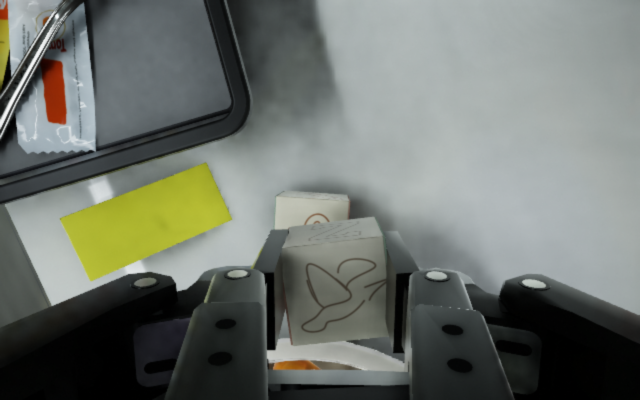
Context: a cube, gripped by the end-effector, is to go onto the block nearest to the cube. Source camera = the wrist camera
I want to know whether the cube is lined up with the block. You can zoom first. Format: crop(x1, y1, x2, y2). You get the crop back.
crop(210, 150, 460, 400)
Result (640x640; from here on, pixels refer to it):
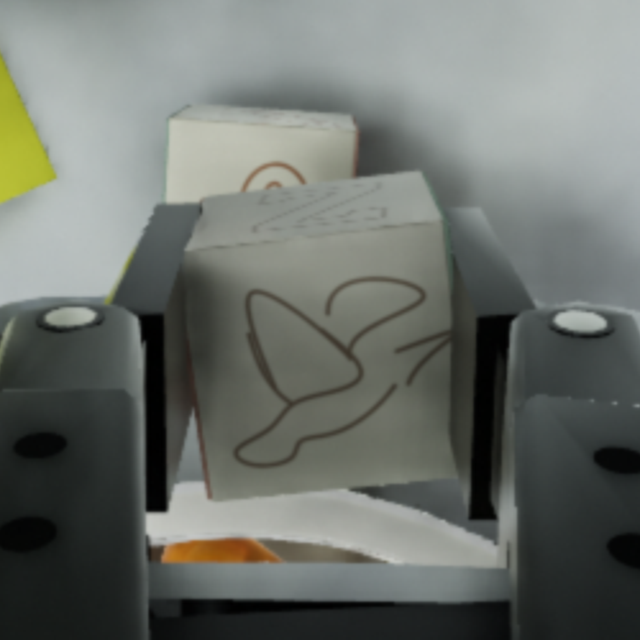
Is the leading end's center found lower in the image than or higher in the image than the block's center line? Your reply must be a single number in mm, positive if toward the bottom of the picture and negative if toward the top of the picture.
+5.7
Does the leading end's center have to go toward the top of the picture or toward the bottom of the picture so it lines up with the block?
up
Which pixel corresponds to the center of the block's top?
(256, 216)
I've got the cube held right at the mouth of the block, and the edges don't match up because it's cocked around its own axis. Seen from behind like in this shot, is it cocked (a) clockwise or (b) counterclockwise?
b
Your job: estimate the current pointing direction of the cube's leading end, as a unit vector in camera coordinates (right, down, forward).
[0.04, -0.14, 0.99]
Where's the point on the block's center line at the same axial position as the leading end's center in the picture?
(246, 246)
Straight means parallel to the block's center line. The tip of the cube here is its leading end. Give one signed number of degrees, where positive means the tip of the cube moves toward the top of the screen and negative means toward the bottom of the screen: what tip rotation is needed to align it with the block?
-3
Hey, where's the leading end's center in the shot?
(325, 287)
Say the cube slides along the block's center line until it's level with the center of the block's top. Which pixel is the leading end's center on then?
(325, 252)
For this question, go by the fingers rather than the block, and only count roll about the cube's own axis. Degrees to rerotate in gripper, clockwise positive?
+8°
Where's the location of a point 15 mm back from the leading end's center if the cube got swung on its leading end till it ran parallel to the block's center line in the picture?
(326, 317)
